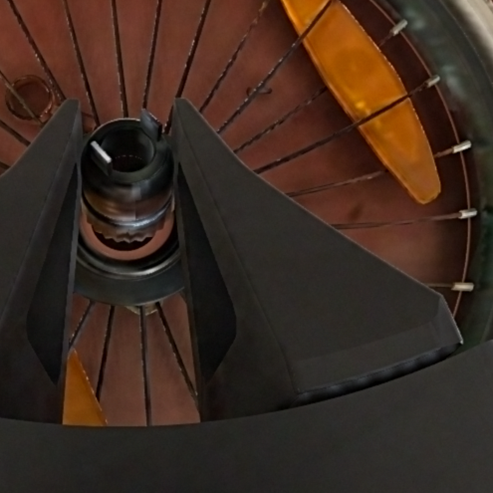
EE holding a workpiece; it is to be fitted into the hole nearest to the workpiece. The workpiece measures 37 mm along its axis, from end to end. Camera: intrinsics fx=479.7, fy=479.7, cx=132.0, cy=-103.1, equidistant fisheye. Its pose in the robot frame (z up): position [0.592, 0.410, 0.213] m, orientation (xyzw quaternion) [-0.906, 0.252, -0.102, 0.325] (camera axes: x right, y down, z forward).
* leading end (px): (127, 206)
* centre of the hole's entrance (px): (126, 214)
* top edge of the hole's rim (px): (126, 159)
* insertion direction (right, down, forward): [-0.02, 0.64, 0.77]
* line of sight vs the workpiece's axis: 24 deg
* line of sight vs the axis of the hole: 2 deg
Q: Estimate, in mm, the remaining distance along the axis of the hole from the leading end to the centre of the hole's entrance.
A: Can't tell exactly from nearly end-on: roughly 7 to 23 mm. A side view would help.
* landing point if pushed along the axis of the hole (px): (127, 208)
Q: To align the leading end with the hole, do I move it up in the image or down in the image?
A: down
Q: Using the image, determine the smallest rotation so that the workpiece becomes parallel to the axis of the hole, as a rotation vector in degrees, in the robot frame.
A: [19, -10, 0]
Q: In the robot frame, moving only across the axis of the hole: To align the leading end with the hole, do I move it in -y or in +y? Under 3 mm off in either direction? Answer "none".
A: none
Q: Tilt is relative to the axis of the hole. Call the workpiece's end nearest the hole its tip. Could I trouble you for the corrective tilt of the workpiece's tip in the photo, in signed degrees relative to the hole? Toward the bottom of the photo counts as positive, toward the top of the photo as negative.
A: -22°
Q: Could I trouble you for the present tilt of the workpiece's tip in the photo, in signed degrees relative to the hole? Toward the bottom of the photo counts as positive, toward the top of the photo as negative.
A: +22°
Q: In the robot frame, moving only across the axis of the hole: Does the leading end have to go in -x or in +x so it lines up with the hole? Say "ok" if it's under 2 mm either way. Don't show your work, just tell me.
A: ok
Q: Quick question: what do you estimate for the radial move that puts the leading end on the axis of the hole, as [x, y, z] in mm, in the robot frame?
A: [-1.2, -1.5, 0.0]
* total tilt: 22 deg
